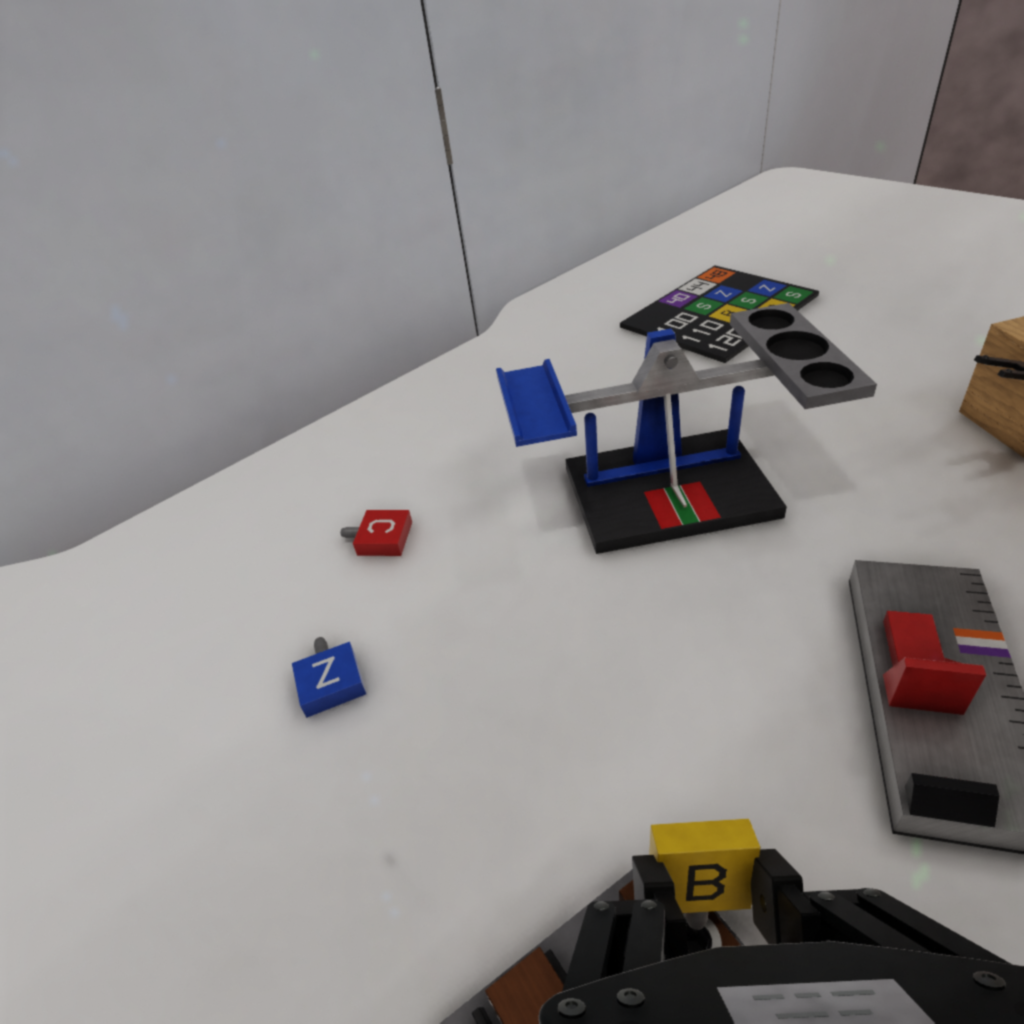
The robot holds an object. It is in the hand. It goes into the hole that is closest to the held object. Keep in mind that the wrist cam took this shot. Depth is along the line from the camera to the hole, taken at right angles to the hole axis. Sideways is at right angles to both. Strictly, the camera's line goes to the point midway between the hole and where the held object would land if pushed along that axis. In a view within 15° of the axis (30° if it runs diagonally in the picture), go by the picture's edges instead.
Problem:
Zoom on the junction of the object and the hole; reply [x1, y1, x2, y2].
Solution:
[610, 820, 770, 980]
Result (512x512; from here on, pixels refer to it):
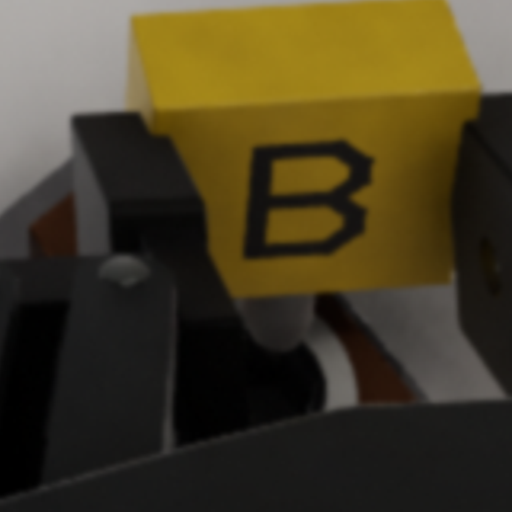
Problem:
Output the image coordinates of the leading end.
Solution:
(274, 328)
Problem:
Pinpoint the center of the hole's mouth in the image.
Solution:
(273, 382)
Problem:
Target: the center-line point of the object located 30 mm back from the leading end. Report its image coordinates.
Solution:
(298, 92)
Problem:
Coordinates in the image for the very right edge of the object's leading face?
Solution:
(305, 338)
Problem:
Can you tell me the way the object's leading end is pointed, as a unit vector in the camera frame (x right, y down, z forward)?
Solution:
[0.05, 0.90, 0.44]
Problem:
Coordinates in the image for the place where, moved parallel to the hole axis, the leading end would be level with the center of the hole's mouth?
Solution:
(272, 337)
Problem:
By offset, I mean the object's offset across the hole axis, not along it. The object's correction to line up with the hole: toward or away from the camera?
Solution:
Toward
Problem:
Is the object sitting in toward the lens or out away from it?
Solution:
out
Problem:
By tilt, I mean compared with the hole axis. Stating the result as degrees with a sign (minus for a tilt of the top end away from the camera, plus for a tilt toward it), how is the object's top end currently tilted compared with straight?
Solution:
-16°
